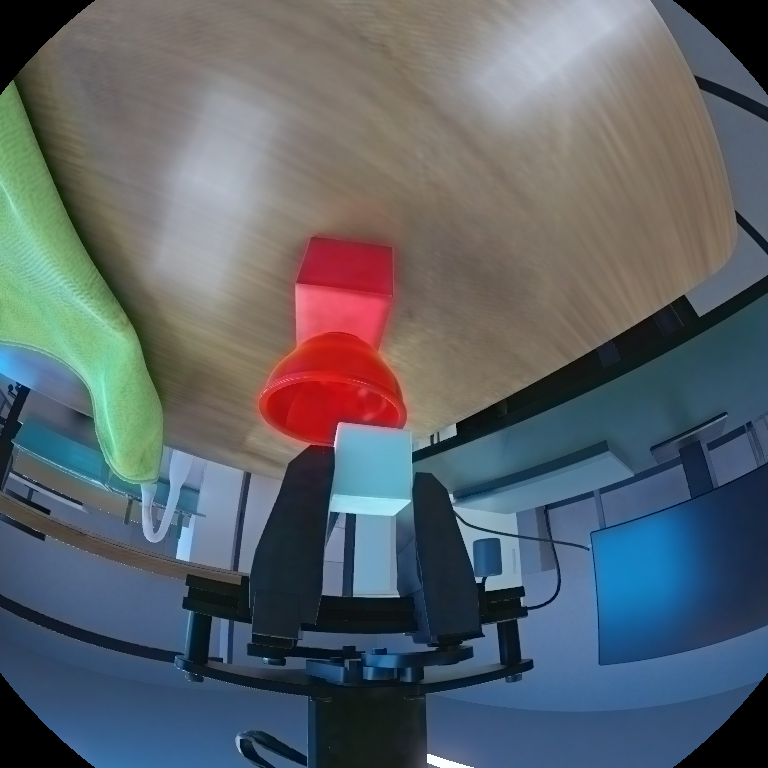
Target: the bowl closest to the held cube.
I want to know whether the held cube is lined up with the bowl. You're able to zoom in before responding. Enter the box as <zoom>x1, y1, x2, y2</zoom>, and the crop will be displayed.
<zoom>160, 300, 540, 680</zoom>
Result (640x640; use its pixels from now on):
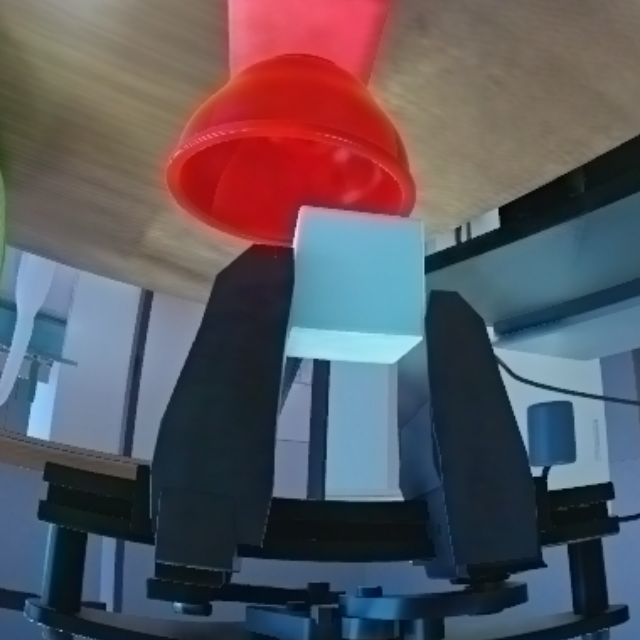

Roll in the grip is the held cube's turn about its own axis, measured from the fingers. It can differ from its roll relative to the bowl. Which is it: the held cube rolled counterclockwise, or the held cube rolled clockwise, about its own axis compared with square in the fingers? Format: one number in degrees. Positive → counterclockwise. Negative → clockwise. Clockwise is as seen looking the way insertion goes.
-2

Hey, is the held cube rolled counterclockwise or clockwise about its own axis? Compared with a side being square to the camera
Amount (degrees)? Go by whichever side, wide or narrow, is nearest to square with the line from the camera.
clockwise, 9°

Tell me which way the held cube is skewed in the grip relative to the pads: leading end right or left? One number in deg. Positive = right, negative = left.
0

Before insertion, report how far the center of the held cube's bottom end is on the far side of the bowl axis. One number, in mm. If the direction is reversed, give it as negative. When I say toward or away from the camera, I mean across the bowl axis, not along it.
9.5

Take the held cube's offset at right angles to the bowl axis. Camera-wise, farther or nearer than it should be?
Farther
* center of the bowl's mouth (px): (289, 200)
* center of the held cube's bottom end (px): (352, 236)
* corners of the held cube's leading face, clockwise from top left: (300, 202), (424, 216), (394, 262), (291, 252)
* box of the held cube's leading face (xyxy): [291, 202, 424, 262]
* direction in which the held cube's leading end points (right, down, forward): [0.01, -0.83, 0.56]
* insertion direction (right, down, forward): [0.01, -0.83, 0.55]
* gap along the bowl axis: 2.2 mm
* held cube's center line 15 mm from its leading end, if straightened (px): (349, 308)
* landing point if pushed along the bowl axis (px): (352, 226)
